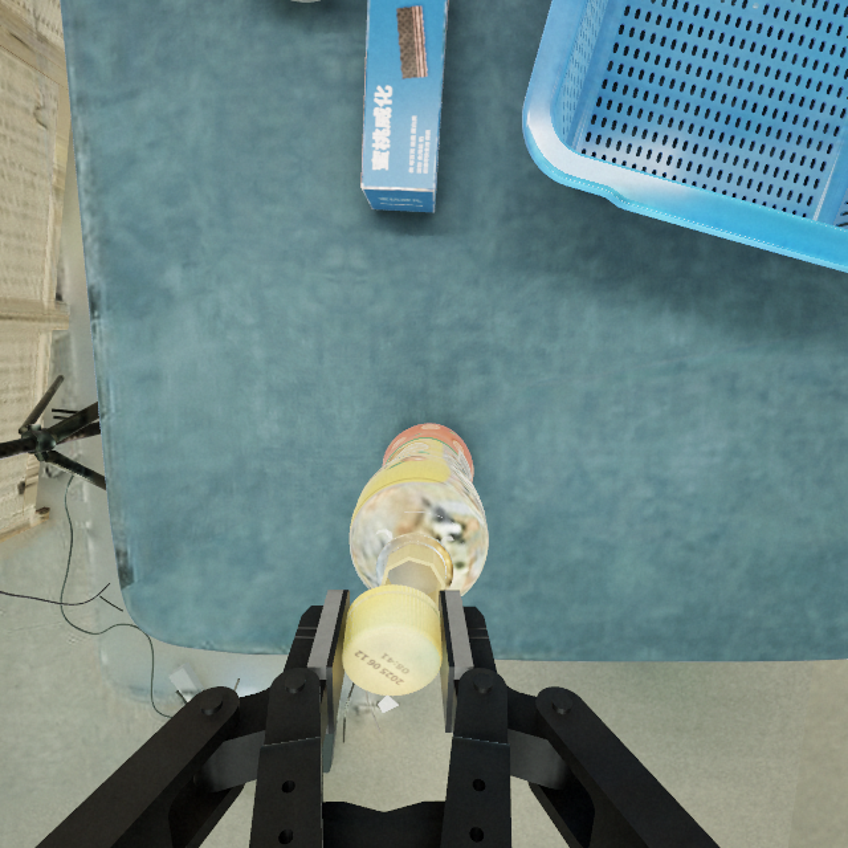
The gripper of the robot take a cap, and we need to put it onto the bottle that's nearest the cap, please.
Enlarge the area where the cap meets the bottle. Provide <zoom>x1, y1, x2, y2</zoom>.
<zoom>310, 470, 520, 680</zoom>
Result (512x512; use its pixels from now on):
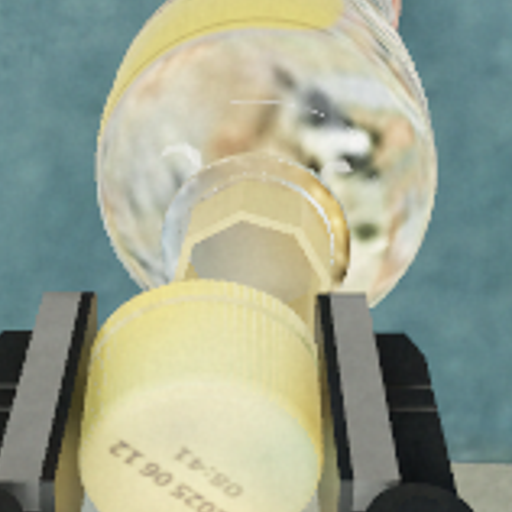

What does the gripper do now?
Tilt the cap's tail end 6 deg to the left and 16 deg toward the viewer, pivoting on its leading end. Move the cap 4.6 mm to the right and 1.8 mm away from the viewer. Then slide it straight on.

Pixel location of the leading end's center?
[204, 367]

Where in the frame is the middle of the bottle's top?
[250, 287]

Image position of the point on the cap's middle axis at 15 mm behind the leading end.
[201, 461]

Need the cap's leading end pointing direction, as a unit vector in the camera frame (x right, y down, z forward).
[-0.02, -0.42, 0.91]

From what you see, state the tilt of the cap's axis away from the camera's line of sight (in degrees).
46 deg

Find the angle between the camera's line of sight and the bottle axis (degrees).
27 deg

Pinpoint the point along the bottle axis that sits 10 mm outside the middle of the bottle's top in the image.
[245, 319]

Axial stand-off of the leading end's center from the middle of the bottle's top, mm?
28.0 mm

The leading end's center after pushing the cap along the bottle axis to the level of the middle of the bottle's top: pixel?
[222, 272]

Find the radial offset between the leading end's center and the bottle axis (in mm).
5.0 mm
